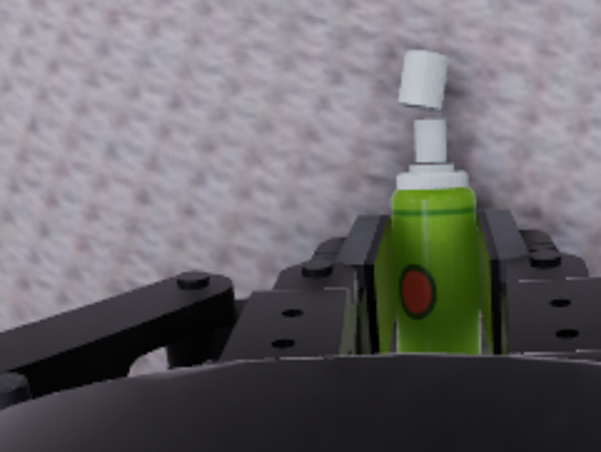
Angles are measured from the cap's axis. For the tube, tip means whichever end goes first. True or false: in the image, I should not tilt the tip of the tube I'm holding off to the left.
True
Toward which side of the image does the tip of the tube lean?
Left
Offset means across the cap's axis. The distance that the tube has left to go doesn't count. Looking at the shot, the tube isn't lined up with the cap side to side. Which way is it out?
Right
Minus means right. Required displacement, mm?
2.6 mm
